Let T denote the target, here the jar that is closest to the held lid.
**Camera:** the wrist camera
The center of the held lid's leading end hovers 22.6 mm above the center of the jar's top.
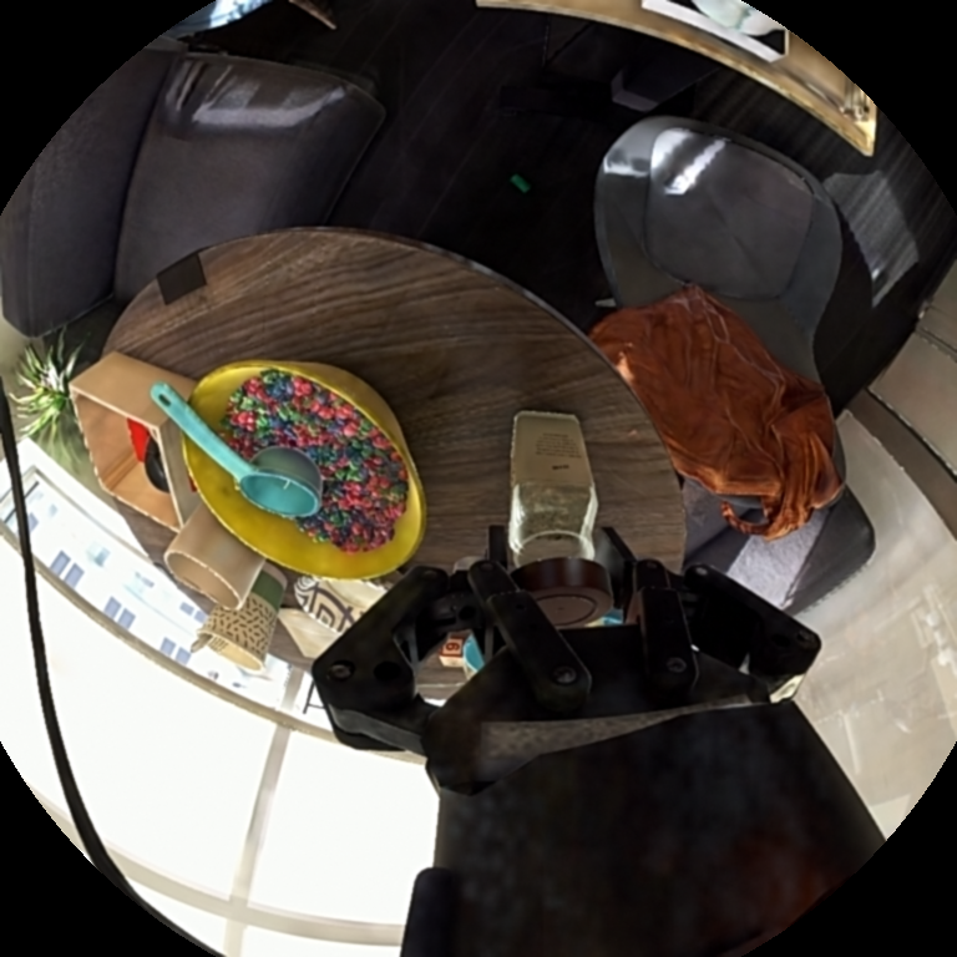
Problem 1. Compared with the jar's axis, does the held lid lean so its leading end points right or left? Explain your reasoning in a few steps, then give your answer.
Leading end at [556, 584]
10 mm back along its center line: [558, 606]
If it were straight, that would be at [557, 605]
The difference has a component of 0.7 px right
At about 2.5 px/mm, that's 0.7 / 2.5 = 0.3 mm
Its tail end leans asin(0.3 / 10) = 2° that way, so its leading end points left
Answer: Left
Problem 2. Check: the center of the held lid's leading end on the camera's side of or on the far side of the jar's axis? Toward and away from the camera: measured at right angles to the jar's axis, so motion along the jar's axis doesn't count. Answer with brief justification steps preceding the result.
Leading end at [556, 584], jar at [554, 557]
Gap along the axis ≈ 22.6 mm
Pushed straight on, it lands at [553, 543]
Its miss has a component of 13.9 px towards the camera
Scale that way ≈ 1.37 px/mm
Offset = 13.9 / 1.37 = 10.1 mm
Answer: Camera's side
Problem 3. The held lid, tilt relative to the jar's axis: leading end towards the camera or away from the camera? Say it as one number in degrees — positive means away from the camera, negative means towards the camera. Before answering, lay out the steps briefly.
Leading end at [556, 584]
10 mm back along its center line: [558, 606]
If it were straight, that would be at [557, 605]
The difference has a component of 1.4 px away from the camera
At about 1.27 px/mm, that's 1.4 / 1.27 = 1.1 mm
Its tail end leans asin(1.1 / 10) = 6° that way, so its leading end points towards the camera
Answer: -6
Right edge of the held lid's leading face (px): [609, 579]
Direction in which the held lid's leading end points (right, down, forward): [0.04, -0.71, 0.70]
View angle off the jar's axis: 52°
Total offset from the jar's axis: 10.2 mm
